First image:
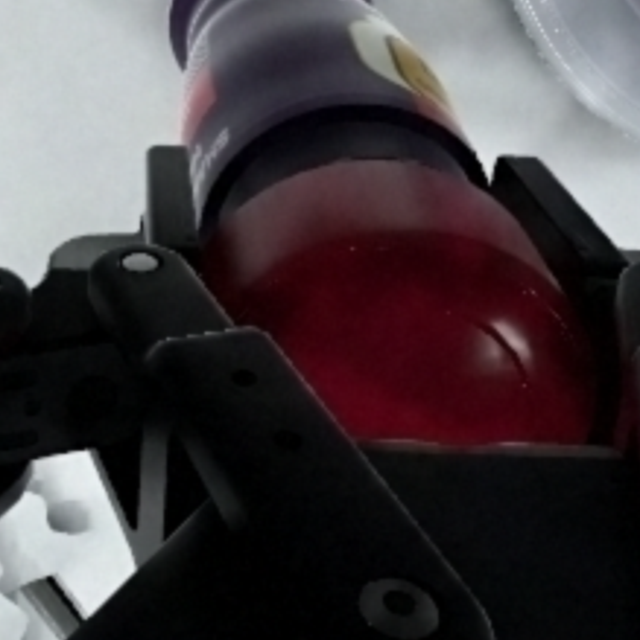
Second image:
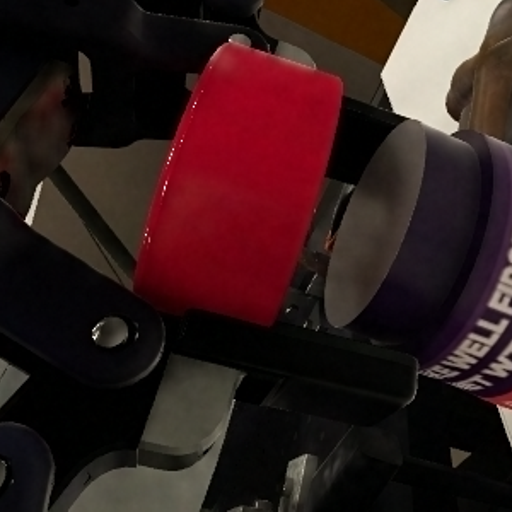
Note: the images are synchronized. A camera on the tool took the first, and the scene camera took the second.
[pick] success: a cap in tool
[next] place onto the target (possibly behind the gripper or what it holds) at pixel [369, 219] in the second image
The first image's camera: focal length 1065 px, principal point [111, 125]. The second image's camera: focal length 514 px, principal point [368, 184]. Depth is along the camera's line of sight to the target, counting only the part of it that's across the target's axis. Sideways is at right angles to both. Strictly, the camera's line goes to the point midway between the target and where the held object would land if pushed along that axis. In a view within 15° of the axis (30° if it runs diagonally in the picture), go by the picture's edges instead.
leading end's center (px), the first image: [360, 323]
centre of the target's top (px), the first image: [359, 276]
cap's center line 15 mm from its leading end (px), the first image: [382, 388]
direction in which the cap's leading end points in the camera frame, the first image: [0.04, -0.37, 0.93]
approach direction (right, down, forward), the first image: [0.00, -0.45, 0.89]
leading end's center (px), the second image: [296, 209]
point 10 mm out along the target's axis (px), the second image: [322, 200]
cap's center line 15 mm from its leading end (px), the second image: [216, 185]
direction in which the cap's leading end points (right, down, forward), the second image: [0.93, 0.30, 0.21]
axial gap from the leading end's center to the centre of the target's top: 14 mm
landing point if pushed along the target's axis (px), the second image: [363, 235]
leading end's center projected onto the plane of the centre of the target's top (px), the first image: [342, 267]

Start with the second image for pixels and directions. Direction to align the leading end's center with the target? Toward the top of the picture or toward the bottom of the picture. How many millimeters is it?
3 mm up

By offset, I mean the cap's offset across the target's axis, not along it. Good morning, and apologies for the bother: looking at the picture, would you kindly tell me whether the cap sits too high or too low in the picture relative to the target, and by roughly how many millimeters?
Too low, by 3 mm

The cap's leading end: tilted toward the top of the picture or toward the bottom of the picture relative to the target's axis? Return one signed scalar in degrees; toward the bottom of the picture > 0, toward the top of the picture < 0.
-5

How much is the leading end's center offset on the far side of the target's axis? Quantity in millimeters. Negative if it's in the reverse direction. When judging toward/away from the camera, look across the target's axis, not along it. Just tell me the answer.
0

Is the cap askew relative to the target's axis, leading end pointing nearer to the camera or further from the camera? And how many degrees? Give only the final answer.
3 degrees nearer

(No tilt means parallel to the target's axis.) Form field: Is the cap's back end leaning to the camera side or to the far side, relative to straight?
The back end leans 3° to the far side.

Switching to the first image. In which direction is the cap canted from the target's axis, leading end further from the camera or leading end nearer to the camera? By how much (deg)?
5 degrees further

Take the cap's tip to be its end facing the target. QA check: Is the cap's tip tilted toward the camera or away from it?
The tip is tilted 5° away from the camera.
